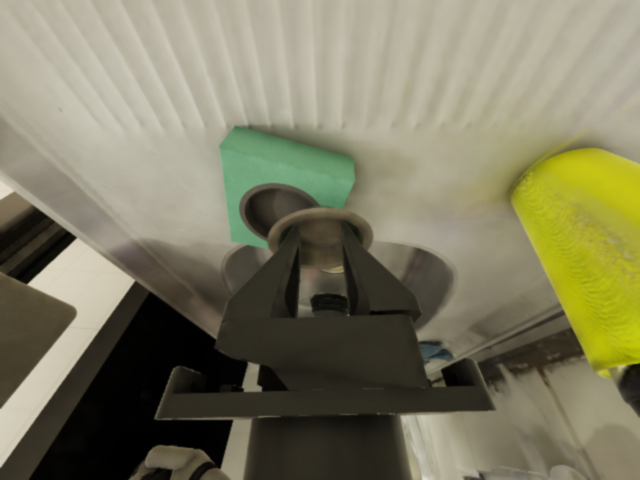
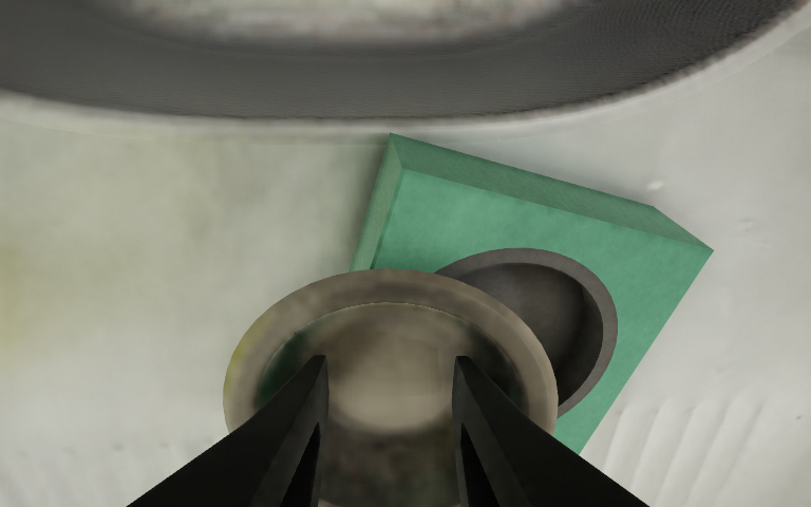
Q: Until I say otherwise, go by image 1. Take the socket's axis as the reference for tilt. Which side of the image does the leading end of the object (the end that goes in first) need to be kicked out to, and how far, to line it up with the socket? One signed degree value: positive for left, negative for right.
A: -8°
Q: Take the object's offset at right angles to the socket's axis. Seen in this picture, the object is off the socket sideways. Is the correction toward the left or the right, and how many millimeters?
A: Toward the left, 27 mm
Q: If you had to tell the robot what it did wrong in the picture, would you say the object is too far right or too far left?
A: I'd say it's too far right.
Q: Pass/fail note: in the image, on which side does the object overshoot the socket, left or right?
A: Right
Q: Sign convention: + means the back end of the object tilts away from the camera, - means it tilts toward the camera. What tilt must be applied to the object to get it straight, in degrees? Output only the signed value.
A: -3
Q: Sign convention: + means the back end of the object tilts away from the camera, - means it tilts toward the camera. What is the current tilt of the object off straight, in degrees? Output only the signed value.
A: +3
